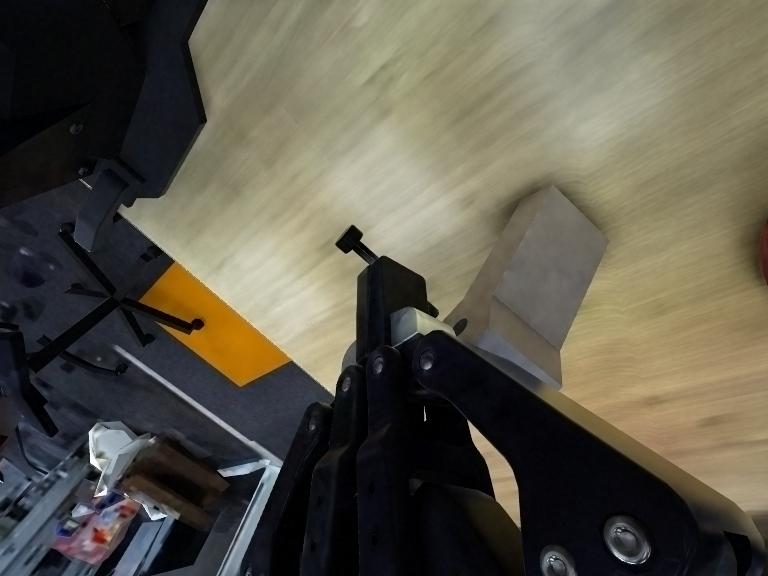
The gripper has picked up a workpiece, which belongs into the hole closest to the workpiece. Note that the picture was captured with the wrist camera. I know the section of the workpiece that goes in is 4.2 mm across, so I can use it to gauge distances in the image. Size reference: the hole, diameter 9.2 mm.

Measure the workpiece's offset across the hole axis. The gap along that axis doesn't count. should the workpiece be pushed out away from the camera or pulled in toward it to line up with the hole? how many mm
pushed out away from the camera, 5 mm
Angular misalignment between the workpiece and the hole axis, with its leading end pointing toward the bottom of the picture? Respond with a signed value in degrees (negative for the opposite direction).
2.8
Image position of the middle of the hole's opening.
(459, 327)
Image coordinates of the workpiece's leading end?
(436, 315)
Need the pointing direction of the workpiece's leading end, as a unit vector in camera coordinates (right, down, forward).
[0.73, 0.63, 0.26]
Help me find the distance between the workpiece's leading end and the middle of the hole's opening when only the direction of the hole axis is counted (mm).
13 mm
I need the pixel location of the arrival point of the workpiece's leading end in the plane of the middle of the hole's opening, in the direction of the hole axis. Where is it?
(460, 334)
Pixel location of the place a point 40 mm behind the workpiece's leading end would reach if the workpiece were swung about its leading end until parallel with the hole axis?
(354, 251)
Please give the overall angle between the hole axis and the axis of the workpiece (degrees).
3.4 degrees
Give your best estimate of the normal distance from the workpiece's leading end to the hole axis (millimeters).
5 mm
